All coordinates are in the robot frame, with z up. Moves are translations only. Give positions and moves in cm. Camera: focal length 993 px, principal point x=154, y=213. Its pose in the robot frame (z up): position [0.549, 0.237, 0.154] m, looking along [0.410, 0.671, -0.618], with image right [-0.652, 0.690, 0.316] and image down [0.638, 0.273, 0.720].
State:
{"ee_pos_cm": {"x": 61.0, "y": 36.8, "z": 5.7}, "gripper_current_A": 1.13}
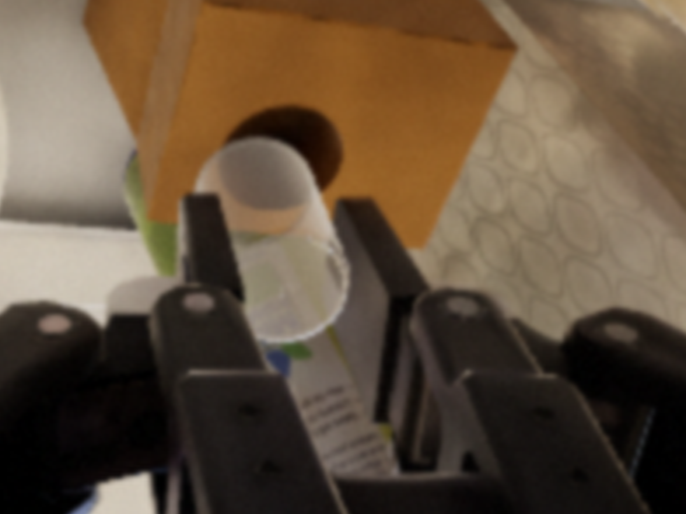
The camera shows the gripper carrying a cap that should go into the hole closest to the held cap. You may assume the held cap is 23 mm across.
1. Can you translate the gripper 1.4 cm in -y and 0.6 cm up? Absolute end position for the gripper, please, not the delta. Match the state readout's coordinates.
{"x": 61.0, "y": 35.4, "z": 6.3}

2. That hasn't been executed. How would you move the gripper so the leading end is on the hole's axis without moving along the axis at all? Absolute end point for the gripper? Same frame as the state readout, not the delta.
{"x": 60.3, "y": 37.0, "z": 5.8}

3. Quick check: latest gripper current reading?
1.13 A
